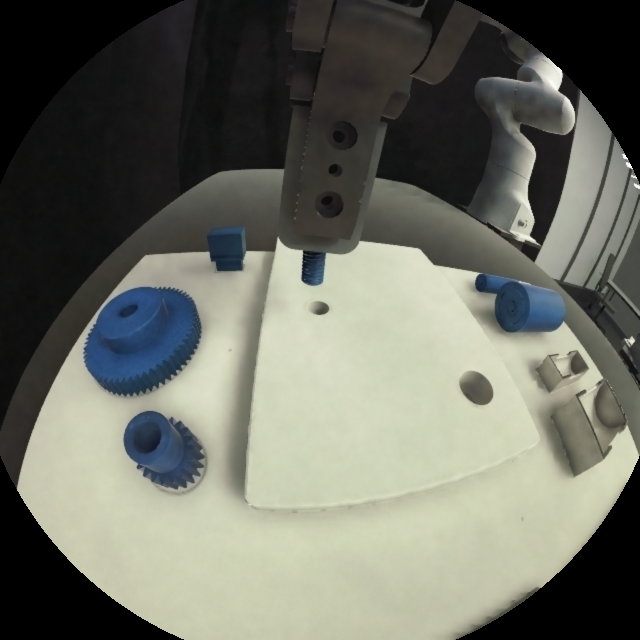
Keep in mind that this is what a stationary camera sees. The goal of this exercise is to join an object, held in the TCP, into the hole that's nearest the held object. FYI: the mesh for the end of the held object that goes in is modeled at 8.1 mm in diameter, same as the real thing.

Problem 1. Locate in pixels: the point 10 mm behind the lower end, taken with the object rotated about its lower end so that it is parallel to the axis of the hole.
(314, 255)
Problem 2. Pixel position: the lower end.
(312, 280)
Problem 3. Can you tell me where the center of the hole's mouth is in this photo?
(318, 307)
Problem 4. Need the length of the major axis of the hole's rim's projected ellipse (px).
21 px
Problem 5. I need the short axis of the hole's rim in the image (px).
13 px
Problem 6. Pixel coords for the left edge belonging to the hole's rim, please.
(307, 306)
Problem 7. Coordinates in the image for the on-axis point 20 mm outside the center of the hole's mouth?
(323, 266)
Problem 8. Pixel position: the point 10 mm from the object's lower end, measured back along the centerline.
(314, 255)
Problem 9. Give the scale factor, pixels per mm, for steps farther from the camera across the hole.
1.5
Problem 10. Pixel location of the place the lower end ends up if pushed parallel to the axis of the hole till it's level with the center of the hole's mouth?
(308, 317)
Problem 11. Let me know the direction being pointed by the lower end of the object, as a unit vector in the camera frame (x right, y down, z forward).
[-0.09, 0.75, 0.66]
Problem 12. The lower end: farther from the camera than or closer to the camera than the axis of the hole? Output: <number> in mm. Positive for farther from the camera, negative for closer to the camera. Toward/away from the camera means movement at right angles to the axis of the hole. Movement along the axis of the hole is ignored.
-7.0
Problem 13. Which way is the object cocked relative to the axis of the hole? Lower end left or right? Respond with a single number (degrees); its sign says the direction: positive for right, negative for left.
0
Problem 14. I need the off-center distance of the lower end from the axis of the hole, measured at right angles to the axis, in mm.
7.8 mm
